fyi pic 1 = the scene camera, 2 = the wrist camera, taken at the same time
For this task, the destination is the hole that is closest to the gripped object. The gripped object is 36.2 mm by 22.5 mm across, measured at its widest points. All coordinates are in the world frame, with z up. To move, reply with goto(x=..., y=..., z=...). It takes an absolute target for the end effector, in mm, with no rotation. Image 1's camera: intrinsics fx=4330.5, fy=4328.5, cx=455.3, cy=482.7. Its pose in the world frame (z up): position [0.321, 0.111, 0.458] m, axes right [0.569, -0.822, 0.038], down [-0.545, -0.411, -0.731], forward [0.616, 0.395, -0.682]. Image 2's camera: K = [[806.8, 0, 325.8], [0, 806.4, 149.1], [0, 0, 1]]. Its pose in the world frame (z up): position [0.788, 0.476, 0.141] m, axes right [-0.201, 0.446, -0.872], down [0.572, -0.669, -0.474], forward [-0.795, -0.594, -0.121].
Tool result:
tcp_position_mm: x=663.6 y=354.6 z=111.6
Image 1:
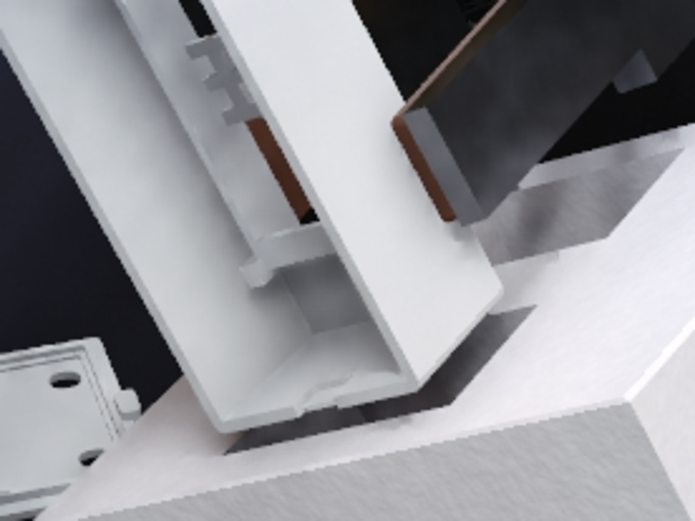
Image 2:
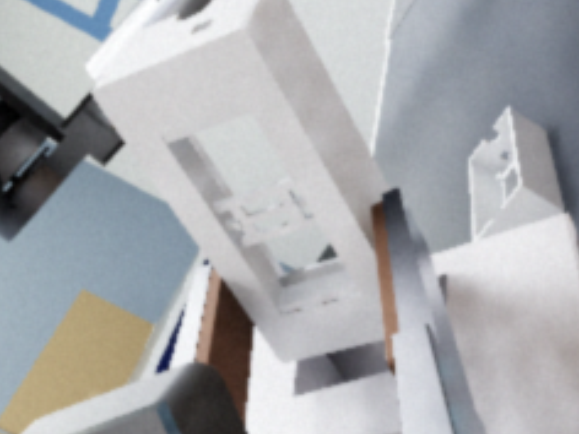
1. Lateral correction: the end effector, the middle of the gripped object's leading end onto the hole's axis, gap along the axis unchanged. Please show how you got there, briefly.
Now at x=663.6 y=354.6 z=111.6
Move by x=3.7 y=2.2 z=-1.6
x: 663.6 + 3.7 = 667.3
y: 354.6 + 2.2 = 356.8
z: 111.6 - 1.6 = 110.0
Answer: goto(x=667.3, y=356.8, z=110.0)
